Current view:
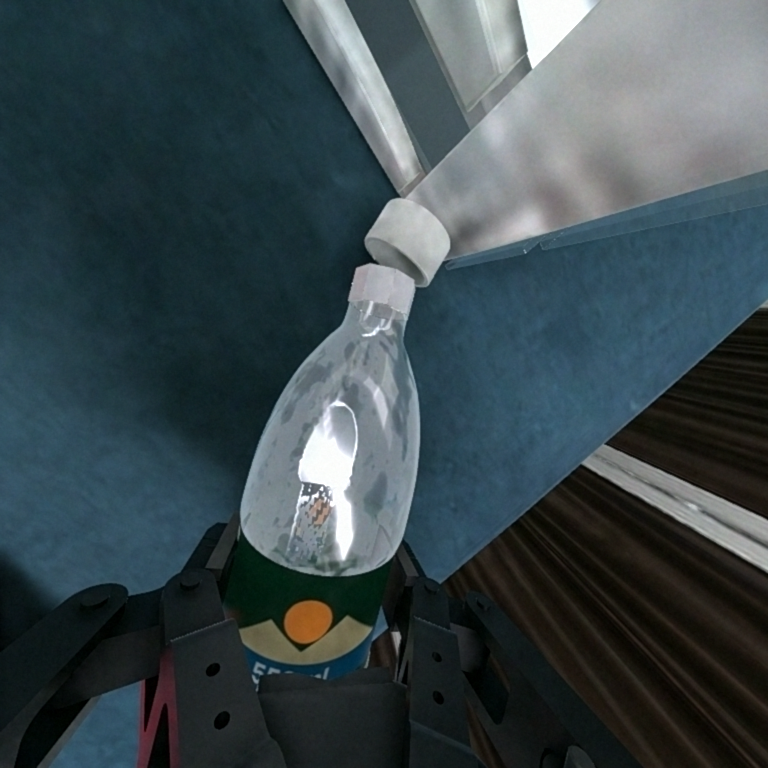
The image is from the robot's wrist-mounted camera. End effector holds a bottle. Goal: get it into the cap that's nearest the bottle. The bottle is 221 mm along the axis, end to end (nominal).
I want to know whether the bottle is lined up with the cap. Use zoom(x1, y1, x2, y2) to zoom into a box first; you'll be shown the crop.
zoom(160, 140, 500, 480)
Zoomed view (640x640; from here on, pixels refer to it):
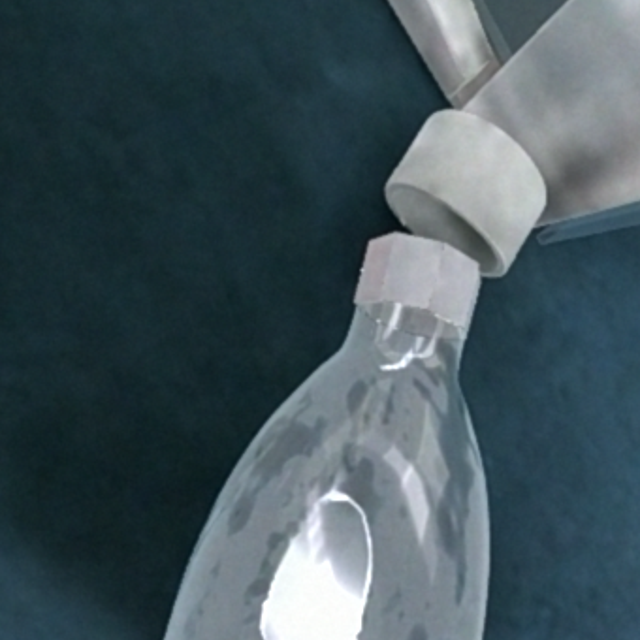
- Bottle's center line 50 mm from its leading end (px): (370,476)
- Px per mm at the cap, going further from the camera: 1.5
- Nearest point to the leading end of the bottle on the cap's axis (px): (427,262)
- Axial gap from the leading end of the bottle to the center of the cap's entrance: 7.2 mm
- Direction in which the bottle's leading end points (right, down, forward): [0.25, -0.97, -0.02]
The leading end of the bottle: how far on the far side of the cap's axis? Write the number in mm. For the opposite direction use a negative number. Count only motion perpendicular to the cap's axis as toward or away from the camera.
0.2
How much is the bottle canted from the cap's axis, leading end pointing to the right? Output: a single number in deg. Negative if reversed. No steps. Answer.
-17
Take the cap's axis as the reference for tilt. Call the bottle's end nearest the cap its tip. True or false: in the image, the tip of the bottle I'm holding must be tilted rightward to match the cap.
True
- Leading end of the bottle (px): (427,261)
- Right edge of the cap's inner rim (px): (495,270)
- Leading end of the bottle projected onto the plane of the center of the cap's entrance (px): (444,233)
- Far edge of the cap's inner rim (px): (435,249)
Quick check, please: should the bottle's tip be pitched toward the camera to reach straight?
Yes
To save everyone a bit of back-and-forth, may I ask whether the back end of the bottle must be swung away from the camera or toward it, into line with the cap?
Away
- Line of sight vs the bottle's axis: 71°
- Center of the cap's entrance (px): (445,233)
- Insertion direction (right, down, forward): [0.54, -0.84, -0.07]
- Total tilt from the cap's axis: 18°
